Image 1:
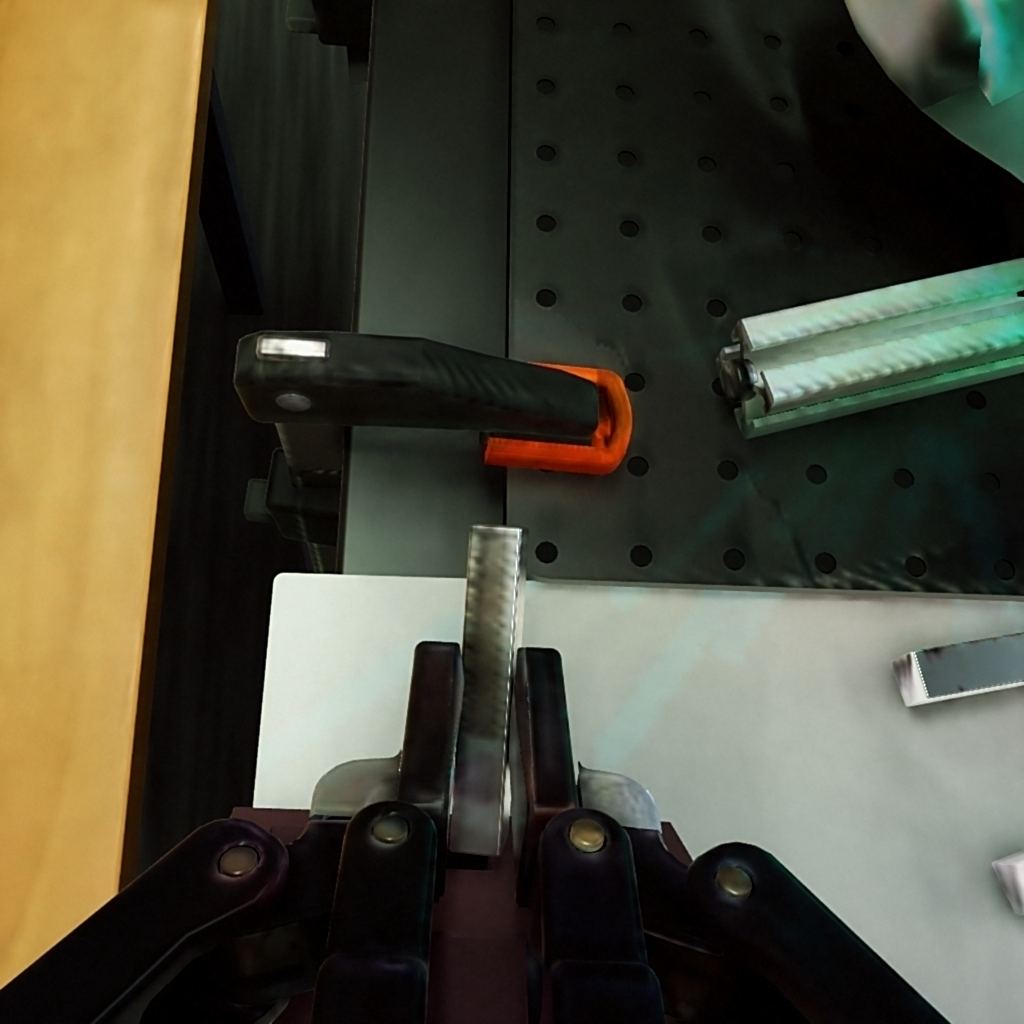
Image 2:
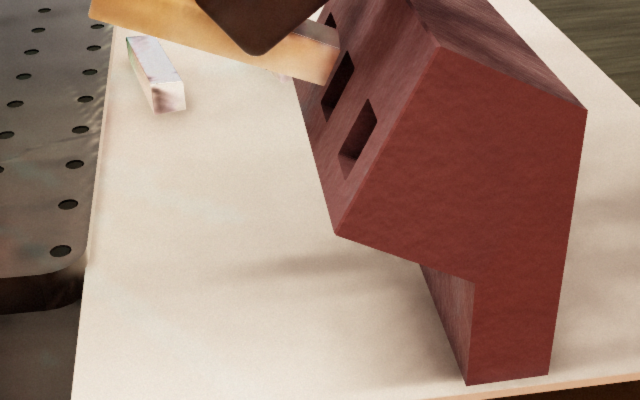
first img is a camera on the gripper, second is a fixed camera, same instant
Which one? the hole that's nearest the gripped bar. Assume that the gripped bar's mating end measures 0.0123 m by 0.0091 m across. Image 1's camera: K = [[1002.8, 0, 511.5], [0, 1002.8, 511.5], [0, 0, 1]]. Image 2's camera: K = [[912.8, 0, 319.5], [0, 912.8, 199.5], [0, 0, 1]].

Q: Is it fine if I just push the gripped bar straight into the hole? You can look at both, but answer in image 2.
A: Not yet. Tilt the gripped bar's tail end 5° toward the top of the picture, pivoting on its leading end. Twist it 13° counterclockwise, as seen from its tail end. Shift the gripped bar 5.7 mm toward the bottom of the picture and 1.5 mm to the near side. Then push it straight in.

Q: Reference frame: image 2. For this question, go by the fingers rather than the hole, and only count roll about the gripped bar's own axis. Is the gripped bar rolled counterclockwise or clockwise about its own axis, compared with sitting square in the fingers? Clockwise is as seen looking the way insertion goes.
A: clockwise
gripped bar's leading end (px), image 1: (479, 845)
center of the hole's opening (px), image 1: (459, 850)
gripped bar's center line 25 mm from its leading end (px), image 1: (488, 706)
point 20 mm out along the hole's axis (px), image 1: (466, 744)
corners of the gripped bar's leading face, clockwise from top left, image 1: (459, 832), (508, 837), (500, 859), (448, 854)
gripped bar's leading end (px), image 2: (332, 58)
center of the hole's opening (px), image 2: (337, 86)
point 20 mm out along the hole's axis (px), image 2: (261, 55)
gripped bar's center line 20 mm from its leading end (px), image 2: (253, 33)
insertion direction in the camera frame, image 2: [0.89, 0.32, 0.32]
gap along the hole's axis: 3.3 mm
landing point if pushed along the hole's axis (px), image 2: (344, 63)
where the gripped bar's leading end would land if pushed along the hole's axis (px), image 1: (477, 863)

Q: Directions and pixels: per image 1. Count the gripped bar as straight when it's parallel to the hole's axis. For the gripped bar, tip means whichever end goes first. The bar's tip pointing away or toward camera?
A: toward
